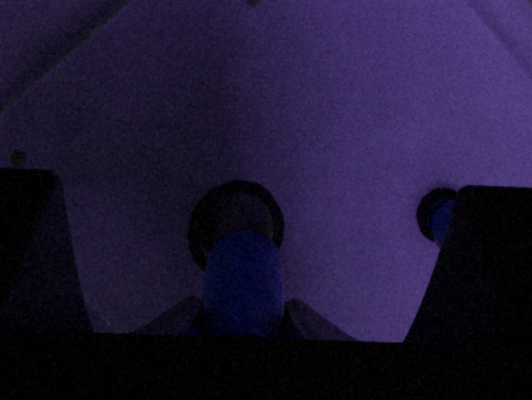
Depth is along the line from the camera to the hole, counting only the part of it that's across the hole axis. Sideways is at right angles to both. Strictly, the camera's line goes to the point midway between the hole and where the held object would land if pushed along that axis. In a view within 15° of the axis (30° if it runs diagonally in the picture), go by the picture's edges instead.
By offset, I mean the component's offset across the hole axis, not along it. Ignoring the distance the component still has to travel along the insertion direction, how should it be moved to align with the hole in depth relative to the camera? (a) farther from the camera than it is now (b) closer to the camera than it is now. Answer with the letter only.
b
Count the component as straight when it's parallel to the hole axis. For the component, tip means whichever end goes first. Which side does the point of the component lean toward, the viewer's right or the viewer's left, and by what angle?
The viewer's right, 10°
